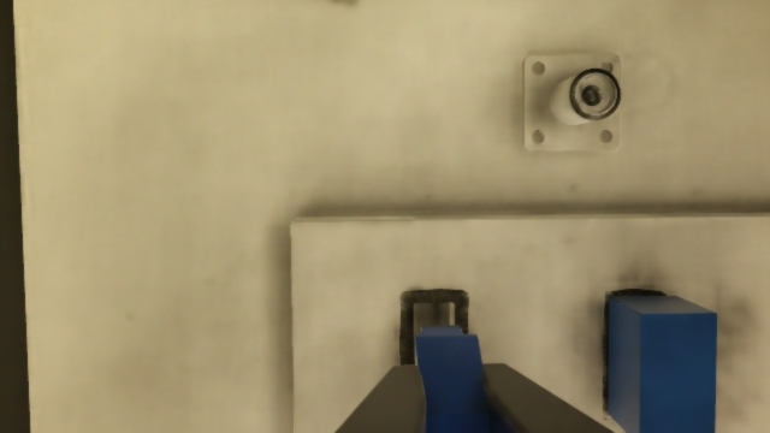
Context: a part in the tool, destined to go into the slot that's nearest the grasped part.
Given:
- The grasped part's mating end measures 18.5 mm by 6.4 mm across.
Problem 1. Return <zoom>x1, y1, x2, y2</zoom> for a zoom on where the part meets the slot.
<zoom>340, 223, 550, 433</zoom>
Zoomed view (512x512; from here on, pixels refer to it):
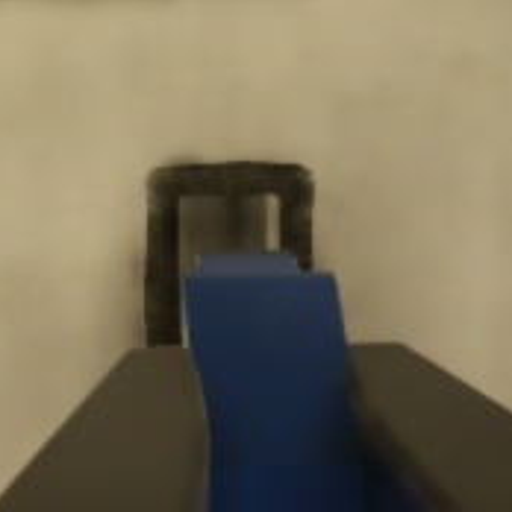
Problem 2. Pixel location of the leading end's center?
(245, 381)
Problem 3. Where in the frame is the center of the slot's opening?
(230, 327)
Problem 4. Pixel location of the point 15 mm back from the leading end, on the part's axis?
(265, 468)
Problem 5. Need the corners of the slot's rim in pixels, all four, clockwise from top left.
(176, 194), (281, 193), (282, 458), (178, 459)
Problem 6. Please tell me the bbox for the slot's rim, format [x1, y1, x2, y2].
[176, 193, 282, 459]
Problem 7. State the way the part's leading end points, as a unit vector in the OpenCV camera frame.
[-0.01, -0.13, 0.99]
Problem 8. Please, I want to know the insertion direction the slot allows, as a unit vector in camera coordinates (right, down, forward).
[-0.01, -0.06, 1.00]
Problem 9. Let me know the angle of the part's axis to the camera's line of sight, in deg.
20 degrees
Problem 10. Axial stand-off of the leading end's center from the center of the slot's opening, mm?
Unclear from nearly end-on: probably 3 to 17 mm. A side view would settle it.
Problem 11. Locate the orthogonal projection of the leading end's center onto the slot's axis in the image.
(238, 355)
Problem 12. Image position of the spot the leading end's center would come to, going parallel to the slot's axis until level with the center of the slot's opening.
(236, 352)
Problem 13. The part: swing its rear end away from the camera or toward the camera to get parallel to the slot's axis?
toward
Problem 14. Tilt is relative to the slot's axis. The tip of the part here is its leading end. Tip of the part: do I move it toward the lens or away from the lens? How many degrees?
Away from the lens, 3°
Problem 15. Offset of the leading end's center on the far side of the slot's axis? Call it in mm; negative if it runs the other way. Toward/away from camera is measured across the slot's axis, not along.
2
